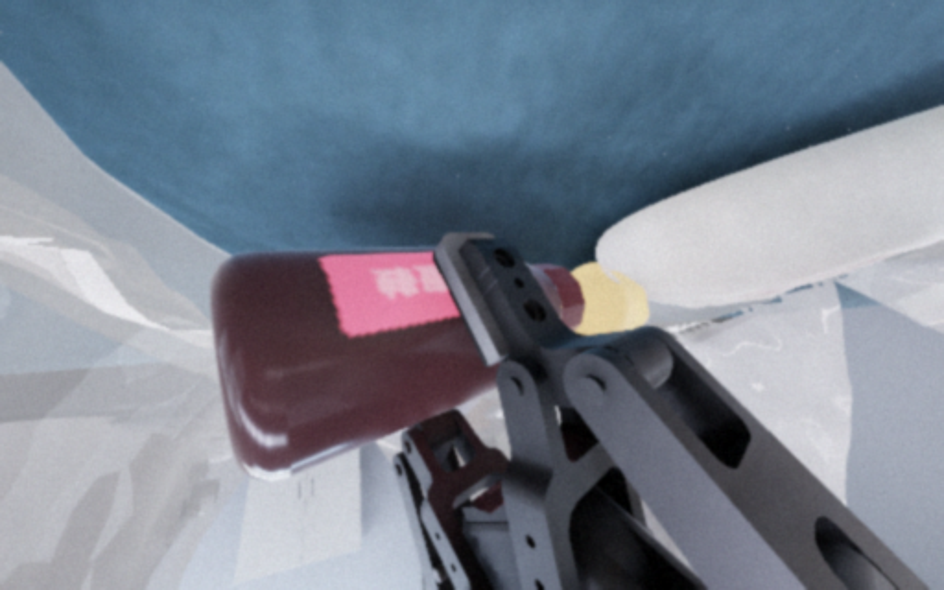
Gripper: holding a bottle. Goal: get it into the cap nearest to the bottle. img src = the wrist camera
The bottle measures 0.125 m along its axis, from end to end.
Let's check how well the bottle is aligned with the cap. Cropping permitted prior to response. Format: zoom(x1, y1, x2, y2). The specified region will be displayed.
zoom(340, 30, 770, 460)
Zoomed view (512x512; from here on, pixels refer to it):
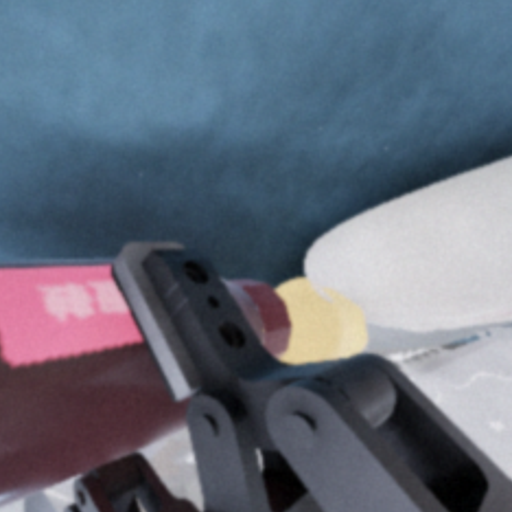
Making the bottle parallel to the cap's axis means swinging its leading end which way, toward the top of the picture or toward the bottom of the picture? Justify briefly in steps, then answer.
Leading end at [250, 324]
50 mm back along its center line: [156, 344]
If it were straight, that would be at [148, 307]
The difference has a component of 34.9 px toward the bottom of the picture
At about 3.02 px/mm, that's 34.9 / 3.02 = 11.6 mm
Its tail end leans asin(11.6 / 50) = 13° that way, so its leading end points toward the top of the picture
So: Down
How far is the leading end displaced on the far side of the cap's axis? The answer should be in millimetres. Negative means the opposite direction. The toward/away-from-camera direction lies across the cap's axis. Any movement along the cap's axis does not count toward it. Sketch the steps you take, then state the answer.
Leading end at [250, 324], cap at [294, 327]
Gap along the axis ≈ 18.7 mm
Pushed straight in, it lands at [280, 329]
Its miss has a component of 14.1 px further from the camera
Scale that way ≈ 1.96 px/mm
Offset = 14.1 / 1.96 = 7.2 mm
So: 7.2
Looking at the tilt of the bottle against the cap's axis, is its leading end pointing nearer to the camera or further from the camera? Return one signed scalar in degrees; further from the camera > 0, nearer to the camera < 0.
7
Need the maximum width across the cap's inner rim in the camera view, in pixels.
92 px
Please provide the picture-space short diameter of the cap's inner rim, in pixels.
79 px
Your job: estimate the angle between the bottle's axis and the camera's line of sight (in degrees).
38°
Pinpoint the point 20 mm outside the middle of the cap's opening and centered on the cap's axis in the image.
[263, 321]
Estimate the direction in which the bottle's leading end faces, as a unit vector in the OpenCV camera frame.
[0.78, -0.12, 0.62]
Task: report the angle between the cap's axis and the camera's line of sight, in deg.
36°
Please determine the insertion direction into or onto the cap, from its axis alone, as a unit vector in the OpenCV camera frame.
[0.83, 0.13, 0.54]
